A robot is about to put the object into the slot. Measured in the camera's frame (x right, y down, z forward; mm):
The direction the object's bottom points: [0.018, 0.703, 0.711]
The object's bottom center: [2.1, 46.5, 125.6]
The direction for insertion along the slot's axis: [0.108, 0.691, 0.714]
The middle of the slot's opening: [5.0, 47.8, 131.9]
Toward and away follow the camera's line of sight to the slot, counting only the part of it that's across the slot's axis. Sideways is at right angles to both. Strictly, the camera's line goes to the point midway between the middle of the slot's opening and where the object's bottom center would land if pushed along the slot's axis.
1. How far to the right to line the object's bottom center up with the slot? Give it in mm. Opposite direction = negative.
+2.9
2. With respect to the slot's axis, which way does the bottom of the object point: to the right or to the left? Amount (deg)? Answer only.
5.2° left
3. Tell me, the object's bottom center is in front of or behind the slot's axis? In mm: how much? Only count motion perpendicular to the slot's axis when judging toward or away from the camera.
3.0 mm in front
